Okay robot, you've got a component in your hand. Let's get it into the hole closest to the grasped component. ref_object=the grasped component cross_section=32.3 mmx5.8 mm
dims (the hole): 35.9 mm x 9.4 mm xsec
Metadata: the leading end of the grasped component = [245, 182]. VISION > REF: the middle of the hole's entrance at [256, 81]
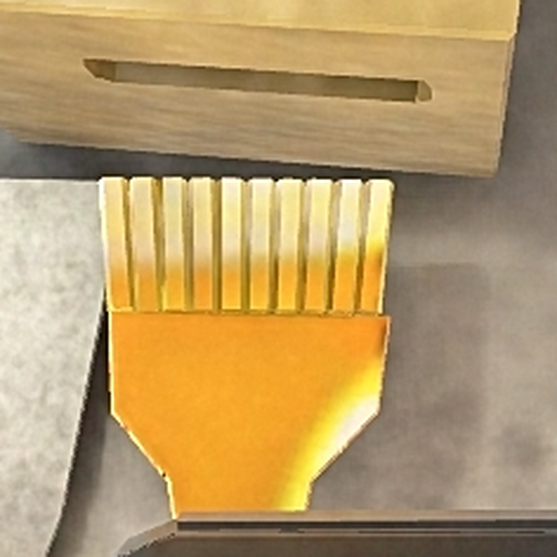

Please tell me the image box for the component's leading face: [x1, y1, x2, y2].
[99, 176, 392, 189]
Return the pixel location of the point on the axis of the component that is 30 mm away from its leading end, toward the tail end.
[242, 455]
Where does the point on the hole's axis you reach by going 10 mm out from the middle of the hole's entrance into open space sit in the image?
[245, 180]
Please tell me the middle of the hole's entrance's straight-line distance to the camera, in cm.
15.5 cm
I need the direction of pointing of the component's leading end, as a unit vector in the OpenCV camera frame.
[0.01, -1.00, -0.07]
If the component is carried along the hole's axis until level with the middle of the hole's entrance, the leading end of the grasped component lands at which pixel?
[254, 101]
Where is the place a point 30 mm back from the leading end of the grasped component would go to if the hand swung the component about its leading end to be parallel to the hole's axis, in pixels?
[215, 454]
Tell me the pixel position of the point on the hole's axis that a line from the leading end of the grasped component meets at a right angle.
[246, 167]
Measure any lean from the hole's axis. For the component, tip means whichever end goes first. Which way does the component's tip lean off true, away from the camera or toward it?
Away
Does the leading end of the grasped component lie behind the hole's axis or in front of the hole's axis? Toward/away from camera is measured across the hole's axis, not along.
behind
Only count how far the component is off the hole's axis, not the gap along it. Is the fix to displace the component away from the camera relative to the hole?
No
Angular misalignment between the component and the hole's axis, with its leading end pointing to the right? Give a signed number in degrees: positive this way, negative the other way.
-6
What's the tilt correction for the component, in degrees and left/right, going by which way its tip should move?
6° right
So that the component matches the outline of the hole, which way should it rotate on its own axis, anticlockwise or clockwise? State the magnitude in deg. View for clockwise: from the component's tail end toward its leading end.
anticlockwise, 11 degrees
